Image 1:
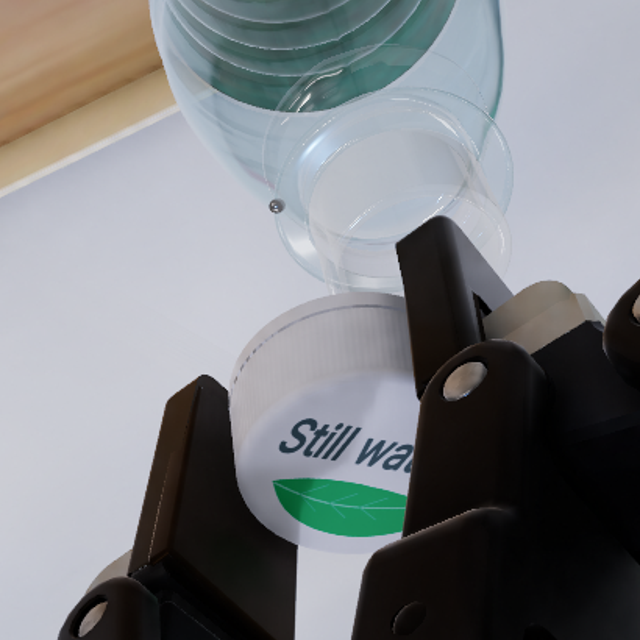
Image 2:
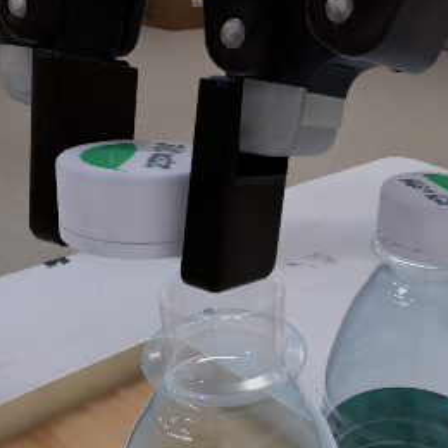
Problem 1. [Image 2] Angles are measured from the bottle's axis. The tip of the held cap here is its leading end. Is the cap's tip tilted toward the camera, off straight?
Yes.
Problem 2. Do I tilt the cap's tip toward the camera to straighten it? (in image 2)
No.
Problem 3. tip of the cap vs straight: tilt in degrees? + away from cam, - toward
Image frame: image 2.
-5°
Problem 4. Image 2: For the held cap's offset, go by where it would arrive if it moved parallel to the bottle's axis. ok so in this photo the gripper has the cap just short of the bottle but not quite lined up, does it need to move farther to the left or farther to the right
farther to the right
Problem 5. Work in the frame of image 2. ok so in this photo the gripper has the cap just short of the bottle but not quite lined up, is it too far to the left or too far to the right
too far to the left
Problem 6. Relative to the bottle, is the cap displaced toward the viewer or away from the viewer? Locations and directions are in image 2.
Away from the viewer
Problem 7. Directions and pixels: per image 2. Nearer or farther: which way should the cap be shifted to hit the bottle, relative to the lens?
Nearer
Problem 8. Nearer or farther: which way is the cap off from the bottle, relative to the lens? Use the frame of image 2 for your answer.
Farther
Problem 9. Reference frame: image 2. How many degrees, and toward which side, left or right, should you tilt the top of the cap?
2 degrees, left
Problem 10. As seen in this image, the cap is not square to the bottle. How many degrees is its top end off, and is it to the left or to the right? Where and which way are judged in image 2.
2 degrees, to the right
